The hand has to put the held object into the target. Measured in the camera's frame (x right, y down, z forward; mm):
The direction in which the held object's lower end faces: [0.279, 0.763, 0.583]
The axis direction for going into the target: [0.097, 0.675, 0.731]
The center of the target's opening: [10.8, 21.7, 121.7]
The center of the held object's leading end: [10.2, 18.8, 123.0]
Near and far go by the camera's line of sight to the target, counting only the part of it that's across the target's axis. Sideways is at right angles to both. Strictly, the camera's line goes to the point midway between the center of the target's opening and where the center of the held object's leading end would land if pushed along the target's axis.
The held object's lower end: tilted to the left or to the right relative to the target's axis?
right
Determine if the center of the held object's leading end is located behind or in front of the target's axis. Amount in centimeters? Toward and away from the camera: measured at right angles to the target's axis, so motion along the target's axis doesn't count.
behind, 0.30 cm
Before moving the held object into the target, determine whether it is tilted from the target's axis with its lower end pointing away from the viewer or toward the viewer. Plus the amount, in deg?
toward, 10 degrees
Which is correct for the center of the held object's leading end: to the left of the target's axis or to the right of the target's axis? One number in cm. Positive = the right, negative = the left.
-0.05
